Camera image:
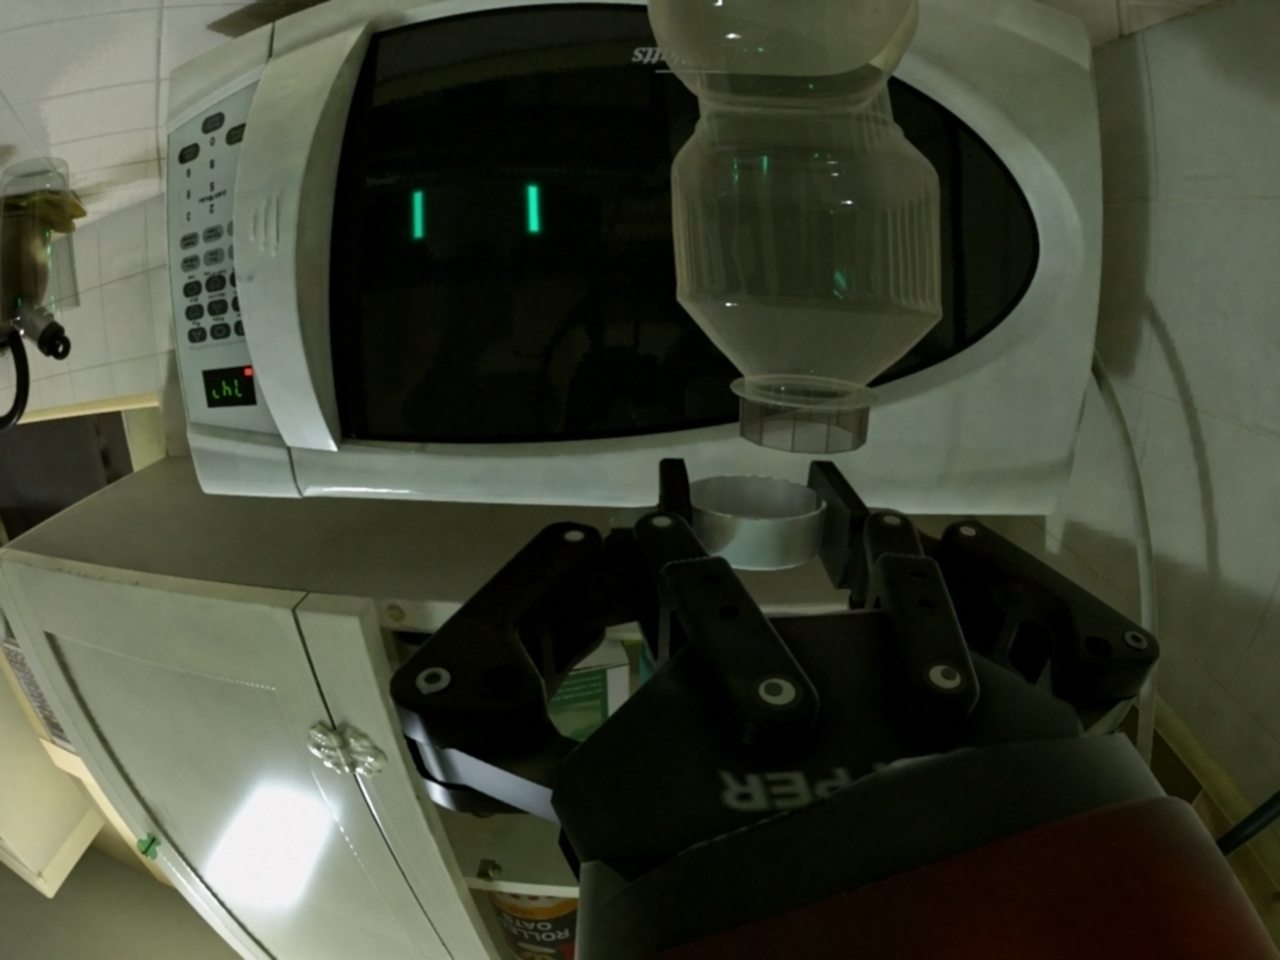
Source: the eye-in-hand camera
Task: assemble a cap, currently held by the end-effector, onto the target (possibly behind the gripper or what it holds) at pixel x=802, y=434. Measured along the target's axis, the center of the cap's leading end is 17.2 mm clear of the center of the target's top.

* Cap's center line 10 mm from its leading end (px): [751, 528]
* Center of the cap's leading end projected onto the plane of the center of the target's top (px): [757, 433]
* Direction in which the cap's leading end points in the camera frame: [0.01, -0.96, -0.28]
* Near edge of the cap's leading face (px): [748, 519]
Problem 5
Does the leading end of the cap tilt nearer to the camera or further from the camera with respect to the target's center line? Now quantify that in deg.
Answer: Further, 4.1 degrees
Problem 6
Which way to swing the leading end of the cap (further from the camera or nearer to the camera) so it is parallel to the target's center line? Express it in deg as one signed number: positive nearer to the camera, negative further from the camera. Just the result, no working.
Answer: 4.1
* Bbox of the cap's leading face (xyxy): [680, 474, 826, 520]
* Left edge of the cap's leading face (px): [681, 488]
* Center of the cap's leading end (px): [753, 494]
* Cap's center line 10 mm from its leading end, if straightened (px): [751, 527]
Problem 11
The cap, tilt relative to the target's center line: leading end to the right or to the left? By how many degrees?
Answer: Right, 0.2 degrees
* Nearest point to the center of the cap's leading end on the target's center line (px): [796, 495]
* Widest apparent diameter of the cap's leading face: 146 px
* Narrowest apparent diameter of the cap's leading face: 44 px
